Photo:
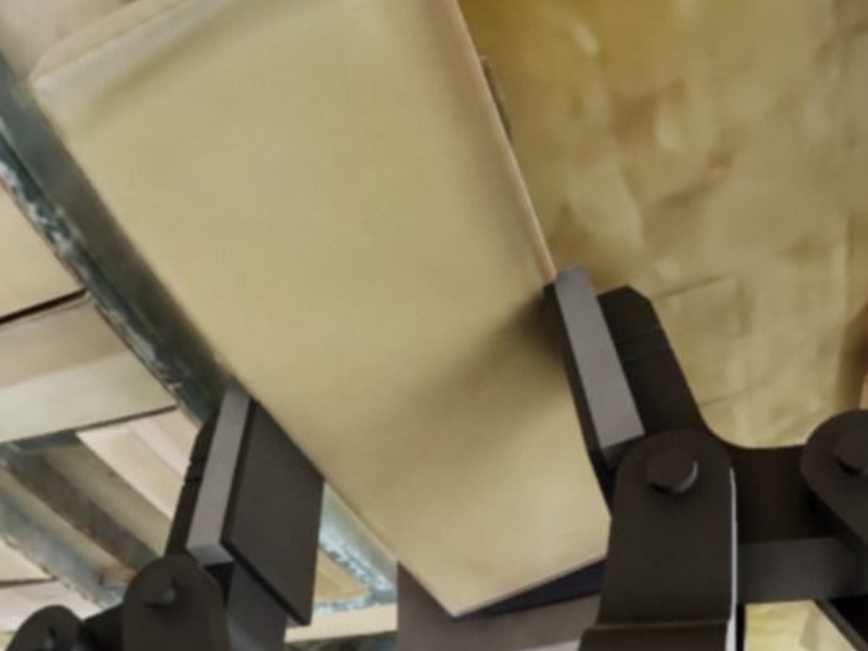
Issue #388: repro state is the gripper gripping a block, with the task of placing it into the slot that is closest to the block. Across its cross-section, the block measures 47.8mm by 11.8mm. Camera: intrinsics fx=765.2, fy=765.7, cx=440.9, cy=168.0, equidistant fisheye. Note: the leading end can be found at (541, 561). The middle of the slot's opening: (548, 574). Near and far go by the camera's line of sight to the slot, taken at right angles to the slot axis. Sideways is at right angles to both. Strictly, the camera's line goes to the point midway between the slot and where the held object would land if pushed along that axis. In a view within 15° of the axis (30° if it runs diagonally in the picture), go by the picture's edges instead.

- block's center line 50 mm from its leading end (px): (476, 454)
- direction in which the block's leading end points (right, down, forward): [0.33, 0.77, 0.54]
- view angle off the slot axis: 27°
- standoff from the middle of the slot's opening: 3.1 mm

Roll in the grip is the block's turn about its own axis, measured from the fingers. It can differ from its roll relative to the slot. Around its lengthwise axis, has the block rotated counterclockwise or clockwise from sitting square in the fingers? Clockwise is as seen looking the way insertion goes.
counterclockwise

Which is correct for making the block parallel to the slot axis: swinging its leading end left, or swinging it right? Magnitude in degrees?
right, 1°
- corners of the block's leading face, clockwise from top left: (440, 577), (627, 500), (646, 539), (452, 618)
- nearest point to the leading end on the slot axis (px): (545, 569)
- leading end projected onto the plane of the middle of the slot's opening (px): (544, 566)
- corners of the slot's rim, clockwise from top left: (442, 567), (651, 518), (664, 577), (444, 624)

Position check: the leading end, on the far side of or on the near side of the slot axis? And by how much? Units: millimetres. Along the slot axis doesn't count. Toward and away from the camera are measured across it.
far side, 2.5 mm

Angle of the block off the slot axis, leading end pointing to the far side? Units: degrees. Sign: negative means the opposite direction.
1

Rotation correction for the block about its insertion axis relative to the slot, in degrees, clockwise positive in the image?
+12

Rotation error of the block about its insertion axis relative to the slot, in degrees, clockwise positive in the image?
-12
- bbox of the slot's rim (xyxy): [442, 518, 664, 624]
